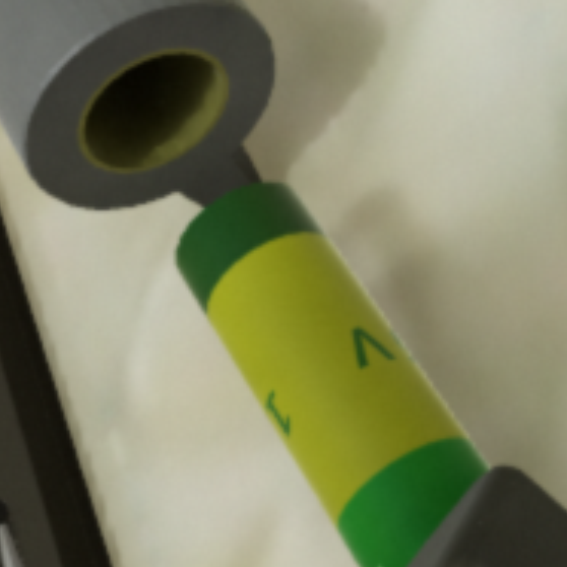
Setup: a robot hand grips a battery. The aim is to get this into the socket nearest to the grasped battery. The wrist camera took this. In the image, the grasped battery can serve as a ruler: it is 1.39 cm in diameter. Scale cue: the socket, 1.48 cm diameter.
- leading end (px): (238, 231)
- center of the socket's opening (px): (155, 112)
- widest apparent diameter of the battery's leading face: 143 px
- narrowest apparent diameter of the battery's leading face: 81 px
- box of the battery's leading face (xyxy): [173, 178, 300, 281]
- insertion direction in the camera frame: [-0.49, -0.71, 0.50]
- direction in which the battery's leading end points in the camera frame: [-0.50, -0.70, 0.52]
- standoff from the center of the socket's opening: 12.5 mm
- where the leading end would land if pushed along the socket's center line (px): (182, 145)
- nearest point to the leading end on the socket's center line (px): (211, 200)
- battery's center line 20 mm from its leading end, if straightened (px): (337, 386)

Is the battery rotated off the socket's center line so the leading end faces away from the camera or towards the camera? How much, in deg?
1 degree away

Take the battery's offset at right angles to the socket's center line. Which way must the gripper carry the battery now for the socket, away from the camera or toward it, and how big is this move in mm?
Toward the camera, 6.8 mm.
